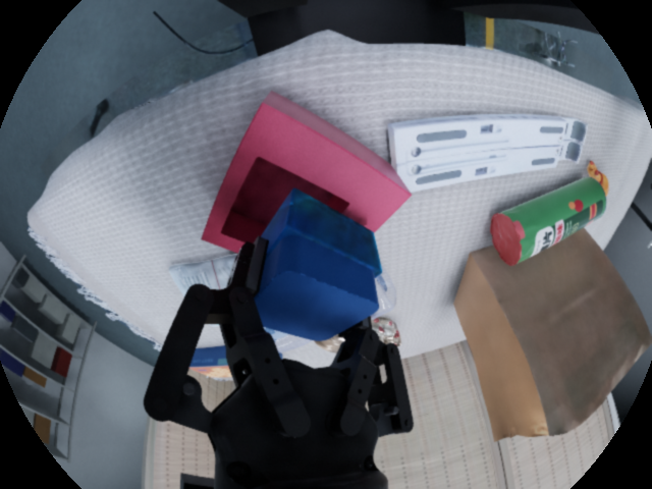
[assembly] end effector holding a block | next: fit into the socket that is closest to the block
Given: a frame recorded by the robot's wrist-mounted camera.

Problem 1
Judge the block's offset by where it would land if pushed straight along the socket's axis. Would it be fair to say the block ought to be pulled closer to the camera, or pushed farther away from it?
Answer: pulled

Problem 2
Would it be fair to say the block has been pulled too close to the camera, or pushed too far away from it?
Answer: pushed

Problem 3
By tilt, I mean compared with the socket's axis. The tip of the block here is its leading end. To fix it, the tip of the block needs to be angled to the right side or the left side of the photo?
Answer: It needs to be angled to the left side.

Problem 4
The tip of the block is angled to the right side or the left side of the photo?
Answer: It is angled to the right side.

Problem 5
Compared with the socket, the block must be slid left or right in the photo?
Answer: Left

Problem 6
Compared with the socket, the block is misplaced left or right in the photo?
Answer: Right
